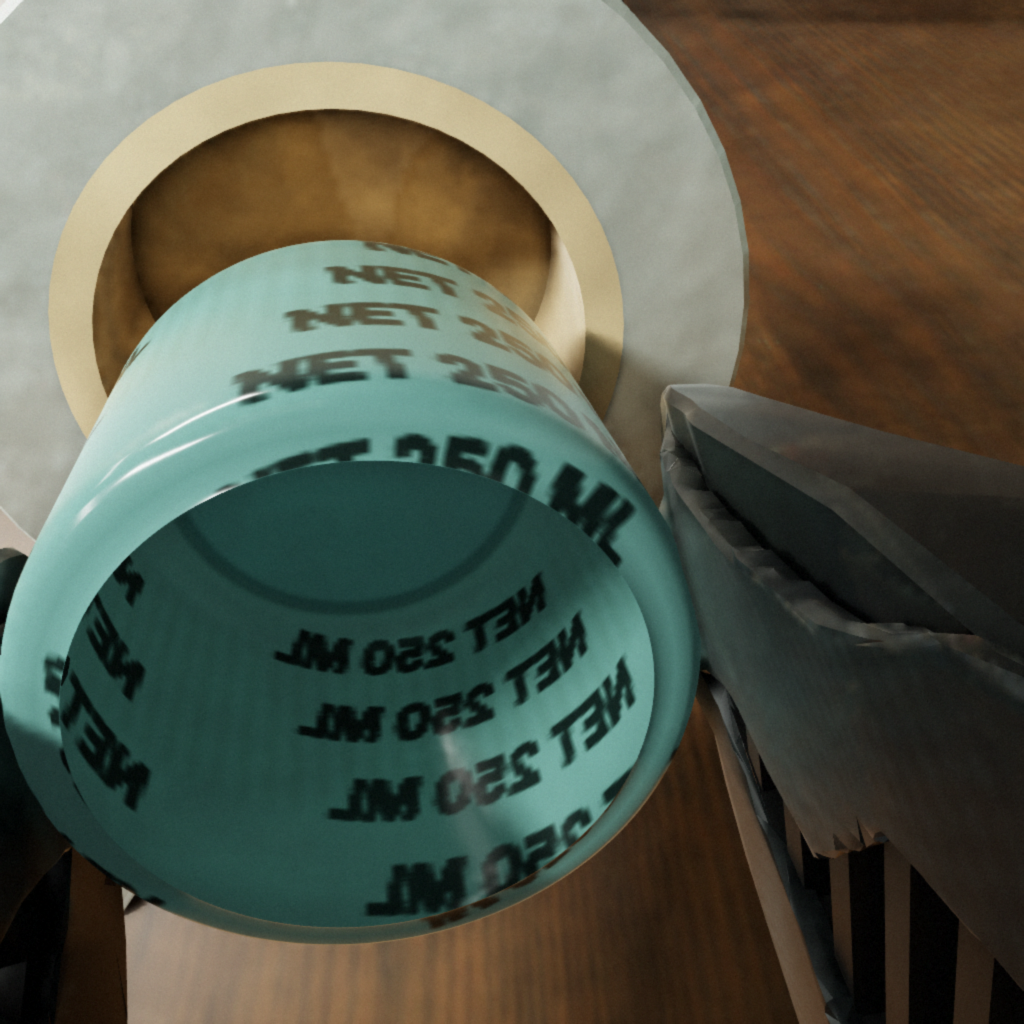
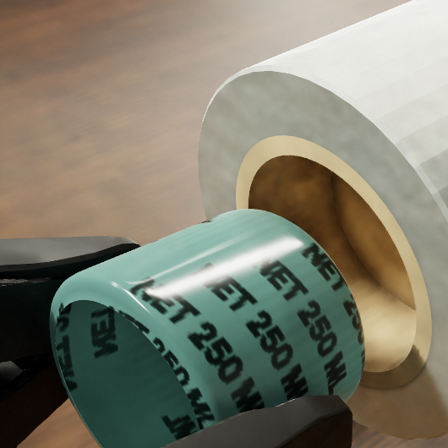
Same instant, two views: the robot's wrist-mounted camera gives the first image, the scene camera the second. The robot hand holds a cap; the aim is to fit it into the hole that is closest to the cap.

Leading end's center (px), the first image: (351, 457)
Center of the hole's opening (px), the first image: (346, 355)
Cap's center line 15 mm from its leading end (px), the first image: (359, 572)
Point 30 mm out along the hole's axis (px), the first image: (346, 642)
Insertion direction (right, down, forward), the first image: [-0.12, -0.59, 0.80]
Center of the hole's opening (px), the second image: (327, 268)
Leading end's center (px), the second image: (289, 307)
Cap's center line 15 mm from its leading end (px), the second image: (209, 353)
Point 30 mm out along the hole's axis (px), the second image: (153, 373)
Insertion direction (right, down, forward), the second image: [0.65, -0.48, 0.59]
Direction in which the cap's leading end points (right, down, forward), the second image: [0.58, -0.43, 0.69]
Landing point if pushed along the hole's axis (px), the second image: (322, 287)
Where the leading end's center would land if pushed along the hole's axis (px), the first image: (350, 408)

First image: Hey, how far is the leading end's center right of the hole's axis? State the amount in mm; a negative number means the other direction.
0.3

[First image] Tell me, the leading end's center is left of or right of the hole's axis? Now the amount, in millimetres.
0.3 mm right

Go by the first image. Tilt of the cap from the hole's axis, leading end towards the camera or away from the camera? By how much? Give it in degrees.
7° away

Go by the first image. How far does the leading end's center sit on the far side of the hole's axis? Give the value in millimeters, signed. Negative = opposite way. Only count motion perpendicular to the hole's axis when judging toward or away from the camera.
4.4

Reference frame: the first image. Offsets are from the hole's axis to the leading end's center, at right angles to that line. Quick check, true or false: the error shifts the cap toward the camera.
False

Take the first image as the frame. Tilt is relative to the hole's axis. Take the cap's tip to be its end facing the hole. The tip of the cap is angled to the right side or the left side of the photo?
It is angled to the left side.

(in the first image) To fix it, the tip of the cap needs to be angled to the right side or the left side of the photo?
It needs to be angled to the right side.

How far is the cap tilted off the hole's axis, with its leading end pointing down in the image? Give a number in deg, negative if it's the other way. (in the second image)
1

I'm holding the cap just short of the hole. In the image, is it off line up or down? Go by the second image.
down
